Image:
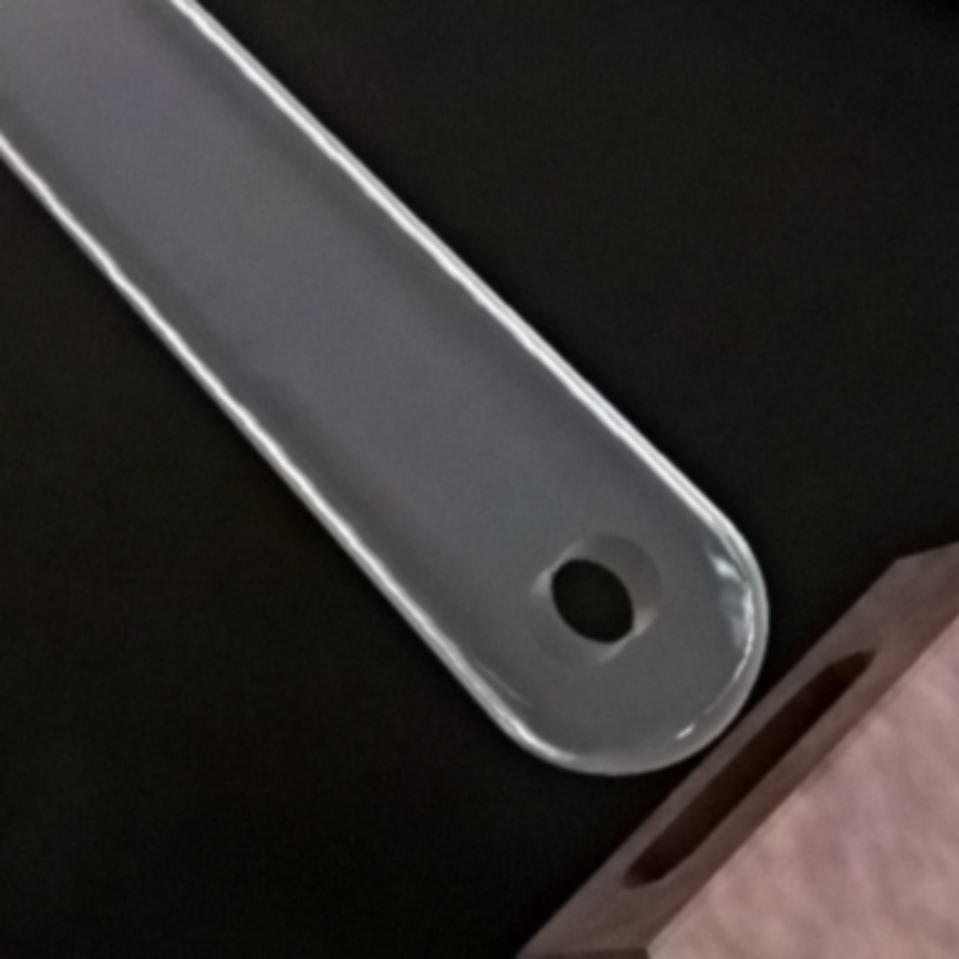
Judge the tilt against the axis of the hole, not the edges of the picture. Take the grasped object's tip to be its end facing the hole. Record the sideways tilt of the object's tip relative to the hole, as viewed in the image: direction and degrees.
Right, 3°
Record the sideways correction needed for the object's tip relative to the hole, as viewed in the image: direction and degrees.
Left, 3°
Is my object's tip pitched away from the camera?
No.
